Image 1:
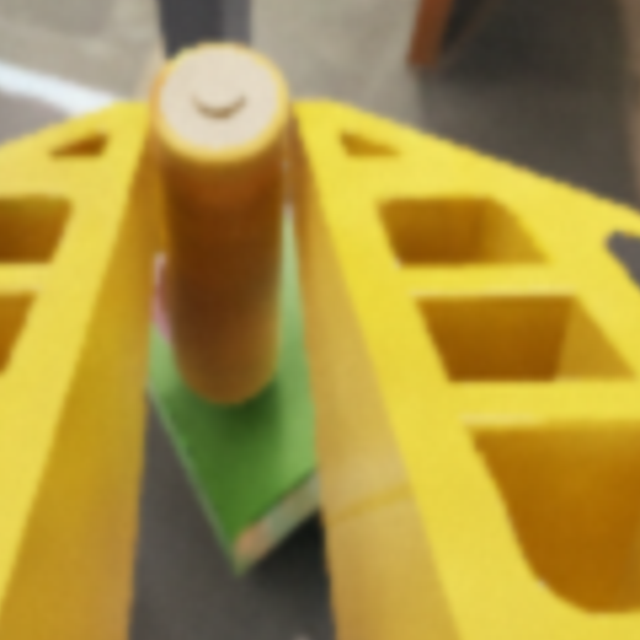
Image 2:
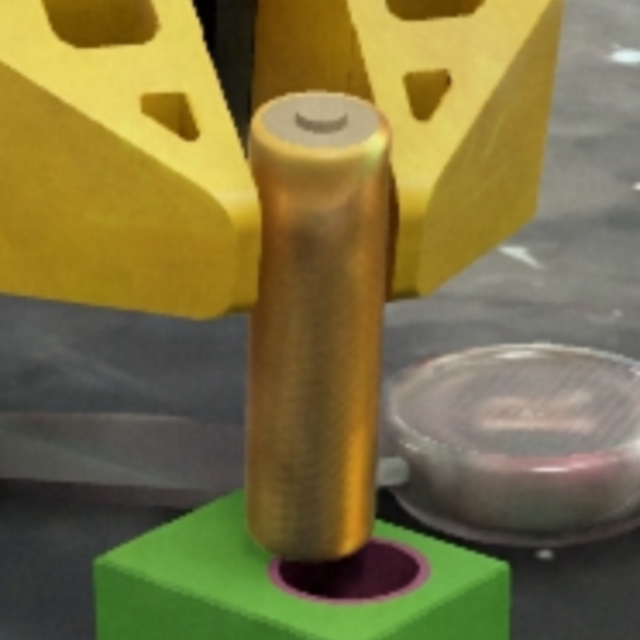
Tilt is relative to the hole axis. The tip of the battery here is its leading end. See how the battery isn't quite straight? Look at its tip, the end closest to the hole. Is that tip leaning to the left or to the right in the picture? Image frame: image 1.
Left
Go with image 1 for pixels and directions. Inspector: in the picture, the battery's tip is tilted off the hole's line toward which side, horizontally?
Left
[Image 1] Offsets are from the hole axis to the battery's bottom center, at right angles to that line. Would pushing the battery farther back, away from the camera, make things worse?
No
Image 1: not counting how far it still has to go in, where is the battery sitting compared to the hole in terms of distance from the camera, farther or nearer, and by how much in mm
nearer, 7.6 mm
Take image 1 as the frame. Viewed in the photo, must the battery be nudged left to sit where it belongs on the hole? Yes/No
Yes
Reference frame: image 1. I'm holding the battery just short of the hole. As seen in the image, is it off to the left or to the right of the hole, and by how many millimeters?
To the right, 1.2 mm
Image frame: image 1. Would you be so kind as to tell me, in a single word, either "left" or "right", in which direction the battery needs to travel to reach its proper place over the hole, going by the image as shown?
left
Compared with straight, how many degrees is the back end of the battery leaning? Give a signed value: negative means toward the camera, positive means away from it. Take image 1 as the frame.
+10°
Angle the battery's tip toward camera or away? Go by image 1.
away
